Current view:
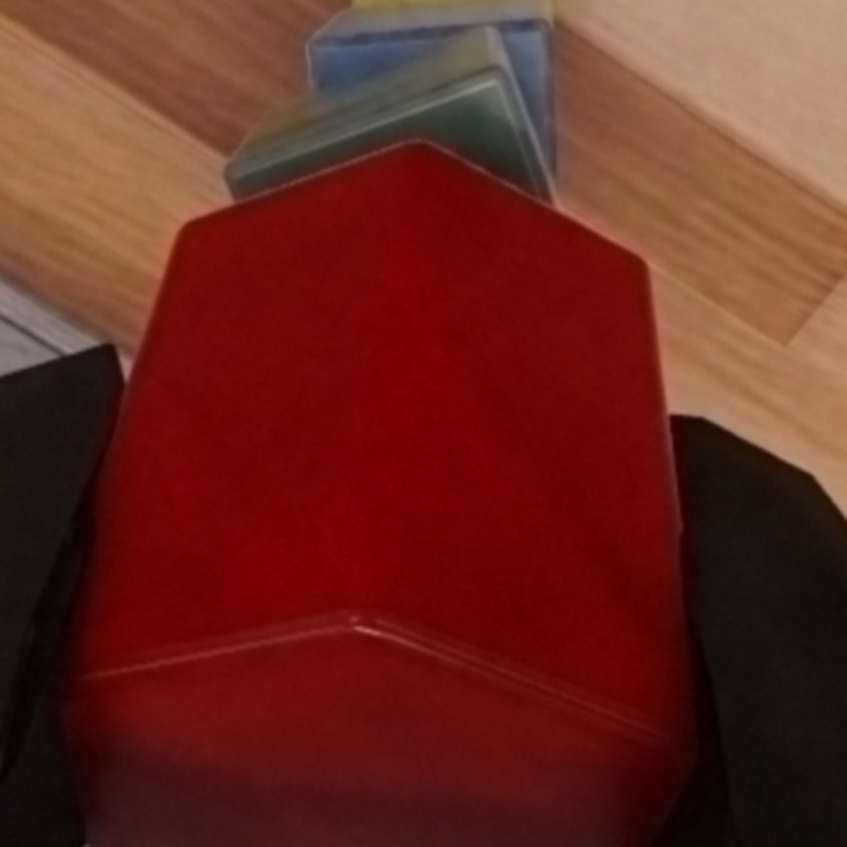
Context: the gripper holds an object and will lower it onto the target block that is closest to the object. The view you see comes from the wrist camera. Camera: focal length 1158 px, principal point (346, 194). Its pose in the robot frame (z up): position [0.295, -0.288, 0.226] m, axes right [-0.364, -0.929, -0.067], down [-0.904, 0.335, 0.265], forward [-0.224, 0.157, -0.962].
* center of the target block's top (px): (411, 252)
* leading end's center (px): (405, 329)
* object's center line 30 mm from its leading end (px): (386, 664)
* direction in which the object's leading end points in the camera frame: [0.08, -0.65, 0.76]
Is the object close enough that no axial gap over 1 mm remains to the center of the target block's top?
no
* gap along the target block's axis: 15.9 mm
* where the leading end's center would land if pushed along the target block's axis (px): (408, 269)
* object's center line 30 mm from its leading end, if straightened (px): (396, 516)
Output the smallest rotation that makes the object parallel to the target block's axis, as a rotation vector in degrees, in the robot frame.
[10, 23, 0]
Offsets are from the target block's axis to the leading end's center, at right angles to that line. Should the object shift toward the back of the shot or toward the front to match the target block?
Toward the front
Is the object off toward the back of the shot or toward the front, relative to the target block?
Toward the back
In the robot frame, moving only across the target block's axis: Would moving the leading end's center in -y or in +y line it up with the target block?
-y
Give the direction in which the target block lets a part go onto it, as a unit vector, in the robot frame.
[0.00, 0.00, -1.00]
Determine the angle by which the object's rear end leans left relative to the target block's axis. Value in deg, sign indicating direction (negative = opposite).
0
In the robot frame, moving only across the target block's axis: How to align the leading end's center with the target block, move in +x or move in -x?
+x
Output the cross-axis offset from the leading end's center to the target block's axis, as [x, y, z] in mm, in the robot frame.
[1.5, -0.9, 0.0]
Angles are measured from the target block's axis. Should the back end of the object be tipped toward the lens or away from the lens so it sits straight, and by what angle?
Toward the lens, 25°
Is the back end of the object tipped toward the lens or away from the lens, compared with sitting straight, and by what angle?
Away from the lens, 25°
